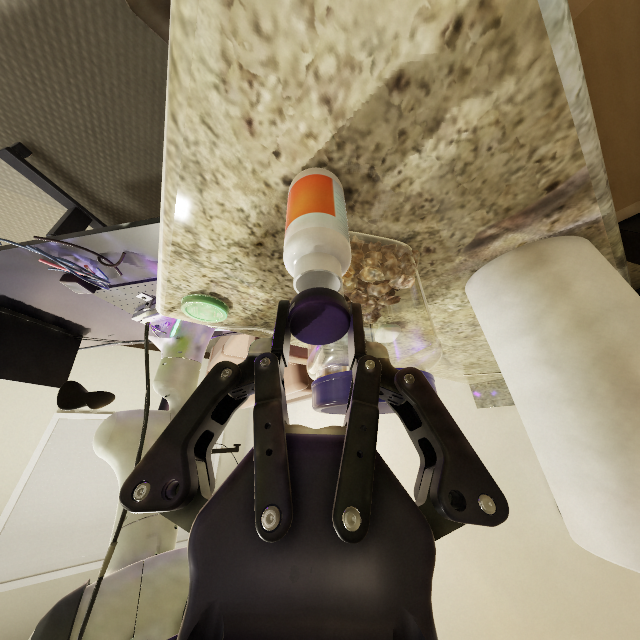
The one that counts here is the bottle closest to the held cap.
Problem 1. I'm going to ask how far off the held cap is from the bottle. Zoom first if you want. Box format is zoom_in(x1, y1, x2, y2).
zoom_in(250, 250, 360, 360)
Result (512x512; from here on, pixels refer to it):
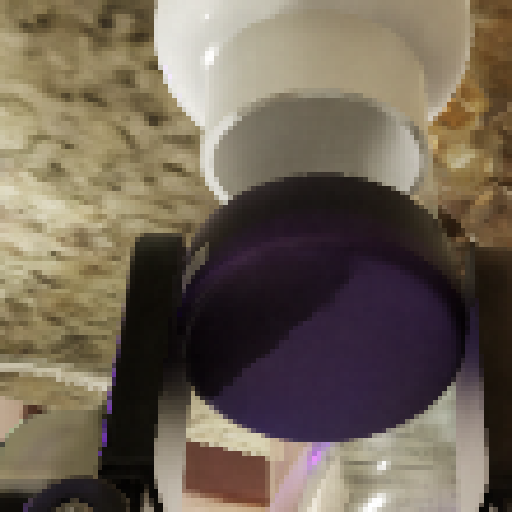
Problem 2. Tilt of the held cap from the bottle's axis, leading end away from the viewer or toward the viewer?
Away
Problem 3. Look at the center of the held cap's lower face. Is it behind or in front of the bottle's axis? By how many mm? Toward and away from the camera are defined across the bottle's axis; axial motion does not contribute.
Behind, 5.2 mm
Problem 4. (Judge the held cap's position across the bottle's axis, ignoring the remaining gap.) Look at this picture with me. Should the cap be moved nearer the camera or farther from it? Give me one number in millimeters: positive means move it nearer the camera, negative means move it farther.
+5.2 mm
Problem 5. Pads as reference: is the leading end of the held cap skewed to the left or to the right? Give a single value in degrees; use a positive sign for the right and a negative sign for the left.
-3
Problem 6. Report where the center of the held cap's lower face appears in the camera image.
(319, 283)
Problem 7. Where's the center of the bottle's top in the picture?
(316, 167)
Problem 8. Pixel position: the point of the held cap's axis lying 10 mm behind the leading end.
(321, 331)
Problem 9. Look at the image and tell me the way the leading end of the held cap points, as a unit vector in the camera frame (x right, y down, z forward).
[-0.03, -0.70, 0.71]
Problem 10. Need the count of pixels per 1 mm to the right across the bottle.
6.7
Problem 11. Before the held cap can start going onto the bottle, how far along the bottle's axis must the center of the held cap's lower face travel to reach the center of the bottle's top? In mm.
17.0 mm
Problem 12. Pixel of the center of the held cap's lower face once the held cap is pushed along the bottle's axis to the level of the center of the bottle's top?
(318, 188)
